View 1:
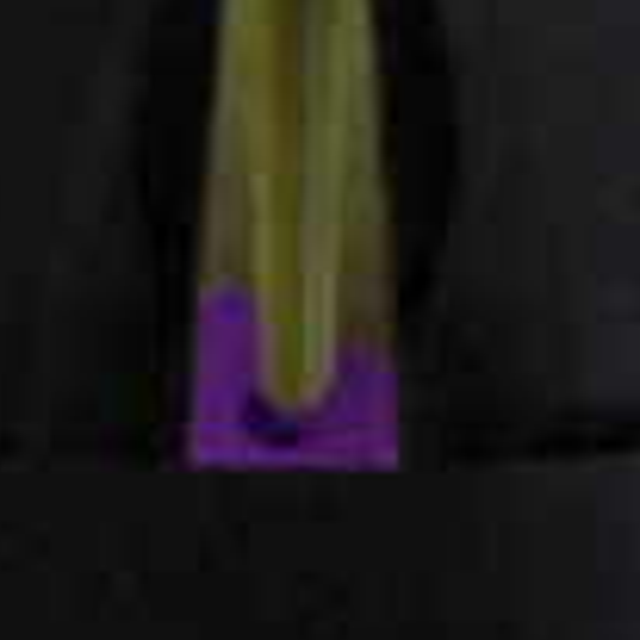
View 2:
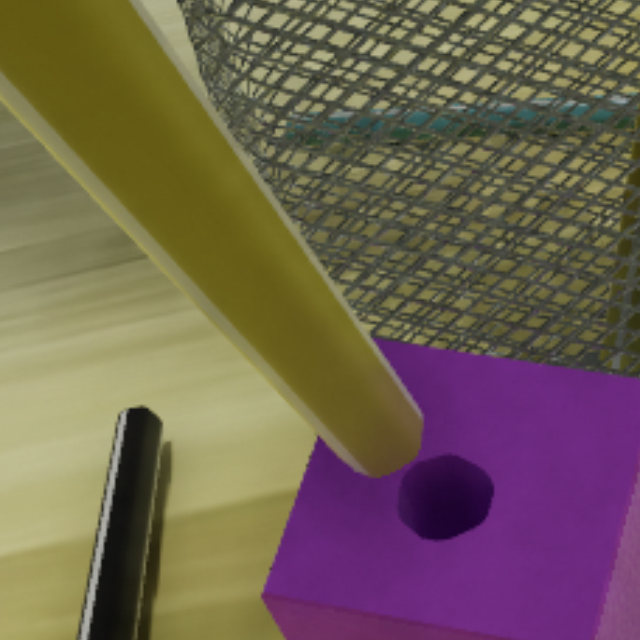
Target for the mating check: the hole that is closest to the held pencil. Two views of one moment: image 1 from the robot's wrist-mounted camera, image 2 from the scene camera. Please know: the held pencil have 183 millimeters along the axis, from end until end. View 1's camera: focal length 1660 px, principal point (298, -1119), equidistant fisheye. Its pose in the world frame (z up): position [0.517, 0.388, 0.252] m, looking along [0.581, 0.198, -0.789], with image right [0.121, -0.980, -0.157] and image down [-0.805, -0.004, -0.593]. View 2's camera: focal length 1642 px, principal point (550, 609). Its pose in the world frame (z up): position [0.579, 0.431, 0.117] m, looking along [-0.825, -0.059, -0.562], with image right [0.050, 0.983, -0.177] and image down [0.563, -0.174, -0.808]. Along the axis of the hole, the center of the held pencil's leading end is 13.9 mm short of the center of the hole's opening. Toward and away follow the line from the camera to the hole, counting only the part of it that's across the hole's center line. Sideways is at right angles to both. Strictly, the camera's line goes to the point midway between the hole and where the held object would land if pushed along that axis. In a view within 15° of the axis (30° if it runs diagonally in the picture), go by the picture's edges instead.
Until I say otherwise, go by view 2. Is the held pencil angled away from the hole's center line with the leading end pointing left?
no
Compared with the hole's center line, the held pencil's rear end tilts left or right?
left
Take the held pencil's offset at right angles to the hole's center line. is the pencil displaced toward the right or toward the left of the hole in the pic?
toward the left
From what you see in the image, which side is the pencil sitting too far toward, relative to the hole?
The left
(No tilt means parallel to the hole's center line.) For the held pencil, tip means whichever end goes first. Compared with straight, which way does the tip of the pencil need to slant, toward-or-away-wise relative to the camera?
Toward the camera
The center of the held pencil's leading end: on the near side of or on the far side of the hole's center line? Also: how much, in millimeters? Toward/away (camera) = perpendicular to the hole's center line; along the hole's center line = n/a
near side, 0.6 mm
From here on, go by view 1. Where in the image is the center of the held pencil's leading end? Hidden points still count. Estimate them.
(296, 383)
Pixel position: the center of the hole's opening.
(279, 415)
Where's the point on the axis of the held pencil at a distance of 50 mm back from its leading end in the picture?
(297, 132)
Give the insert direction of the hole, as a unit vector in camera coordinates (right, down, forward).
[0.11, 0.91, 0.39]
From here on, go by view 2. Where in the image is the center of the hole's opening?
(444, 496)
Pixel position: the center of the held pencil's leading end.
(378, 431)
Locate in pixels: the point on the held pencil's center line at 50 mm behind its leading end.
(162, 164)
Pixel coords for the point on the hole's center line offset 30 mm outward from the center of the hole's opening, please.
(380, 293)
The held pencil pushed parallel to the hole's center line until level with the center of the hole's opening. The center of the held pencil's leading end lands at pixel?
(408, 514)
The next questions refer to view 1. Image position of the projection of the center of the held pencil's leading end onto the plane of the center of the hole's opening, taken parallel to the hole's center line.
(309, 410)
